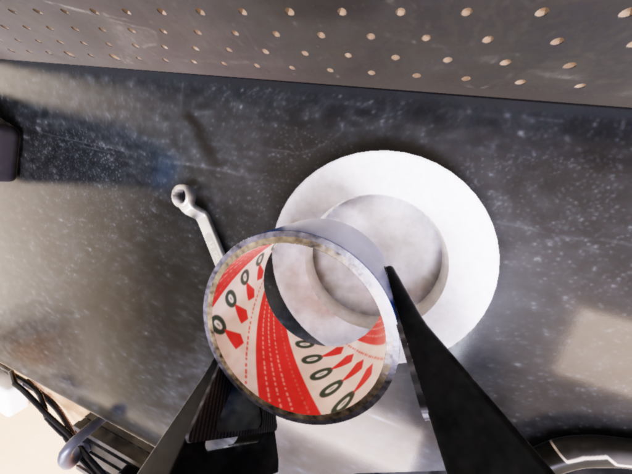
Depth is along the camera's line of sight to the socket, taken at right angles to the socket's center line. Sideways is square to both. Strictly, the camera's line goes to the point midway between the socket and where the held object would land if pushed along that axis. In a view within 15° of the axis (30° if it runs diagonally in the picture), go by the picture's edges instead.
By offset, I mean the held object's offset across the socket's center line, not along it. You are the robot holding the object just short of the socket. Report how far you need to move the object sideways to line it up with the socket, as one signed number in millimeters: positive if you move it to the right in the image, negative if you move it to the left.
+20.9 mm

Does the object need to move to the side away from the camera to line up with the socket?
No
